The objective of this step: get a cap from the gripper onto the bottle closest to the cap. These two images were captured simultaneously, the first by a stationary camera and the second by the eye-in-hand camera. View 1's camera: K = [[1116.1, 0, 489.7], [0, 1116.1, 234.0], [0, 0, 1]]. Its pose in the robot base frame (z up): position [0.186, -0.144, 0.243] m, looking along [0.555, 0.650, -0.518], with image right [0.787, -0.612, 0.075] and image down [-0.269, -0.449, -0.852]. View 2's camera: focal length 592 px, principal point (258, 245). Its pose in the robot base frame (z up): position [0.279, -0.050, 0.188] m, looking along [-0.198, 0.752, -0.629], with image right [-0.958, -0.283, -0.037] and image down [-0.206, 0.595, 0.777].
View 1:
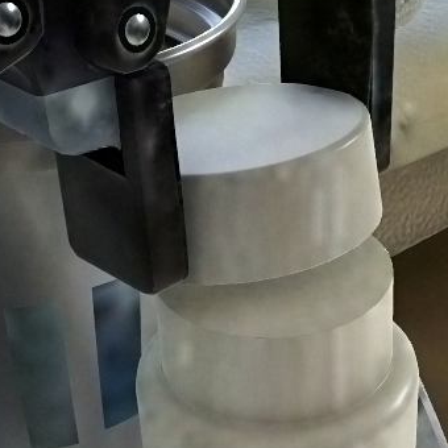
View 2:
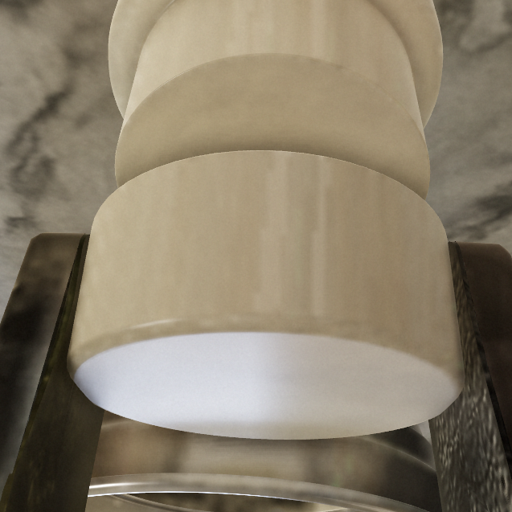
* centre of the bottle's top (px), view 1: (274, 267)
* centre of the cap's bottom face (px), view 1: (250, 224)
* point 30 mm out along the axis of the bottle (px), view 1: (270, 111)
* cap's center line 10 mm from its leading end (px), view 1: (241, 171)
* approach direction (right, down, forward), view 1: [-0.07, 0.85, 0.52]
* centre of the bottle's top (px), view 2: (272, 193)
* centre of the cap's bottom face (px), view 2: (269, 259)
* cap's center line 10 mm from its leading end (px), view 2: (267, 330)
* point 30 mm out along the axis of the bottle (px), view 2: (265, 412)
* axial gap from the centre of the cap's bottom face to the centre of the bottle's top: 6.3 mm
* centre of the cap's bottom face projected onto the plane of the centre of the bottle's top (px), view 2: (270, 222)
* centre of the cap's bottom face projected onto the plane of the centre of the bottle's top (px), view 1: (252, 254)
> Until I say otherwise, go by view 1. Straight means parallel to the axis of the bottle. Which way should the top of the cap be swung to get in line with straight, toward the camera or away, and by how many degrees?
Toward the camera, 7°
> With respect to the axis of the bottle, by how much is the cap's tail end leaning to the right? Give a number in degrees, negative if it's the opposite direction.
-7
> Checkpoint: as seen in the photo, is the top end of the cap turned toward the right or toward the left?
left
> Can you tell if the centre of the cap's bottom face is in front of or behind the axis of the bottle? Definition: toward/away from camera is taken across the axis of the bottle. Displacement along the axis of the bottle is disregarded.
behind
